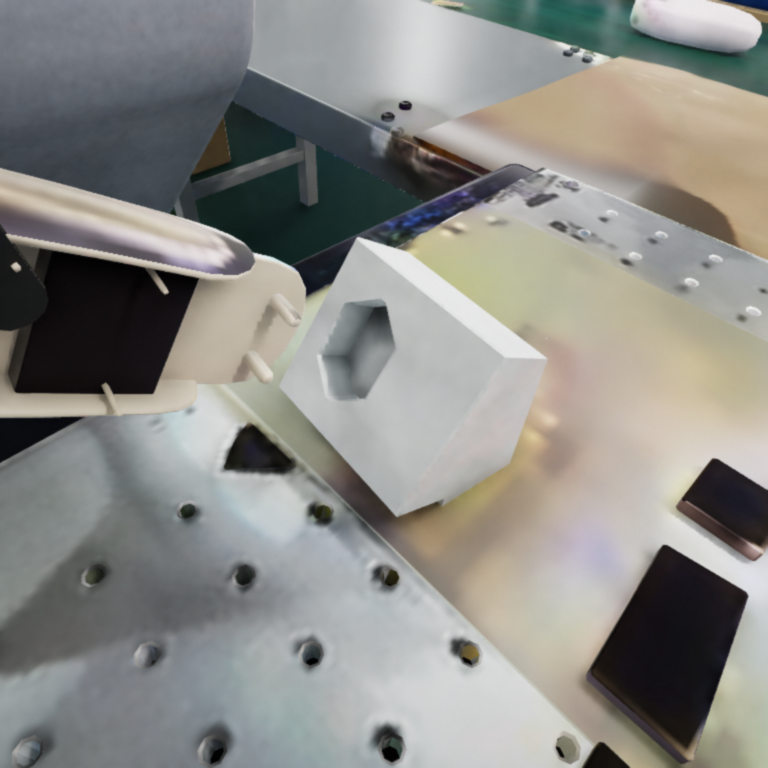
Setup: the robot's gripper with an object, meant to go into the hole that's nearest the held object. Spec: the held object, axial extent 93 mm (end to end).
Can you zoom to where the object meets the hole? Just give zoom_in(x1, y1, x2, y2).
zoom_in(0, 150, 460, 610)
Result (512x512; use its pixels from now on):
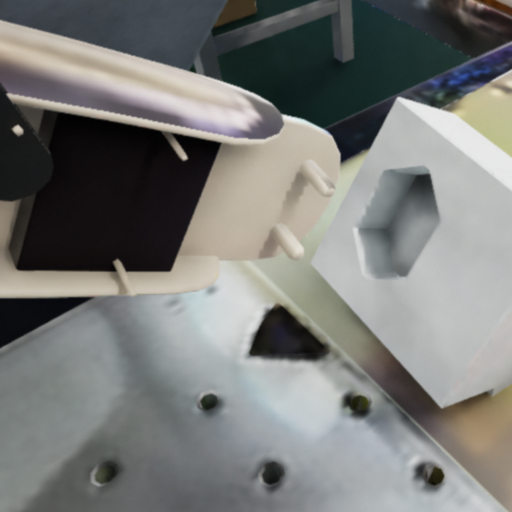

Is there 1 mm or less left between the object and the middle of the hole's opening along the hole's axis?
No
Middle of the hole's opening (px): [394, 224]

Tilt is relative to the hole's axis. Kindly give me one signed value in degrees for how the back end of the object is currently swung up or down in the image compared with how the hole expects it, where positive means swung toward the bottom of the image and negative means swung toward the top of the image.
-2°

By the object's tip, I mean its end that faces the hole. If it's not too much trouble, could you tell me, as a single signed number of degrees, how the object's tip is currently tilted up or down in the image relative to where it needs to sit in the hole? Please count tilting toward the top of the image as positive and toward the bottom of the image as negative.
-2°

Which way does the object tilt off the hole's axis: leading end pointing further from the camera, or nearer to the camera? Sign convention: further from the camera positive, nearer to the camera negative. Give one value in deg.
-5

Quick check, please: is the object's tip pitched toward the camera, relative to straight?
Yes
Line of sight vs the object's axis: 51°

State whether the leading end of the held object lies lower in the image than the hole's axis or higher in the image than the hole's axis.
Higher

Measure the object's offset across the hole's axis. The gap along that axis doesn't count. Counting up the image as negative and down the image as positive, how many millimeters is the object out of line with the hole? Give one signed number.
-4 mm
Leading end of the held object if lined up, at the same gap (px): [325, 222]
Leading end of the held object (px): [327, 200]
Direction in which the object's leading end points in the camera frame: [0.66, 0.02, 0.75]
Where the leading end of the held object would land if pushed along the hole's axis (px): [396, 205]

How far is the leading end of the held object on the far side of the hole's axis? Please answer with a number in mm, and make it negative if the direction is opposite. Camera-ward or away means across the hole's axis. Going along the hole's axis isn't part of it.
0
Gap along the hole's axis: 20 mm
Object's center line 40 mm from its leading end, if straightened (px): [114, 184]
